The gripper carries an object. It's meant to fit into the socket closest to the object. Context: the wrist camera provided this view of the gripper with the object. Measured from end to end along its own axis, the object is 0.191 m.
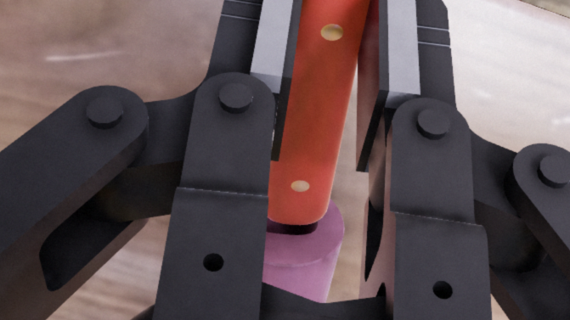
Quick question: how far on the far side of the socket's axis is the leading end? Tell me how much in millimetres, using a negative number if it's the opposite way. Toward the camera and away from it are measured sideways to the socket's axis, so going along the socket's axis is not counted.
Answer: -5.4
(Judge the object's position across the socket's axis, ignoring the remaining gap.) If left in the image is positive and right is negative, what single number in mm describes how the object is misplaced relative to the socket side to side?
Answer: -1.9 mm
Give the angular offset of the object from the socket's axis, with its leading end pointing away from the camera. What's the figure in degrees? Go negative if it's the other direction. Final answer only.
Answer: +11.0
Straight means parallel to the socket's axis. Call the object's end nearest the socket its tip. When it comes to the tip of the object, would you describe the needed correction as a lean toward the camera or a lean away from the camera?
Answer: Toward
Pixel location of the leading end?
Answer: (290, 215)
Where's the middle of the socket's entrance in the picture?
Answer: (282, 217)
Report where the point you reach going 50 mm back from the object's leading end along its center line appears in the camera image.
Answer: (319, 77)
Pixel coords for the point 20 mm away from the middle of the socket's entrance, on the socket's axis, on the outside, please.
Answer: (294, 160)
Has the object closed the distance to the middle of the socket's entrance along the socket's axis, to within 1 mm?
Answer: no
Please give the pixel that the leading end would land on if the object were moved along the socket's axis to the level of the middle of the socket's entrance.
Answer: (287, 233)
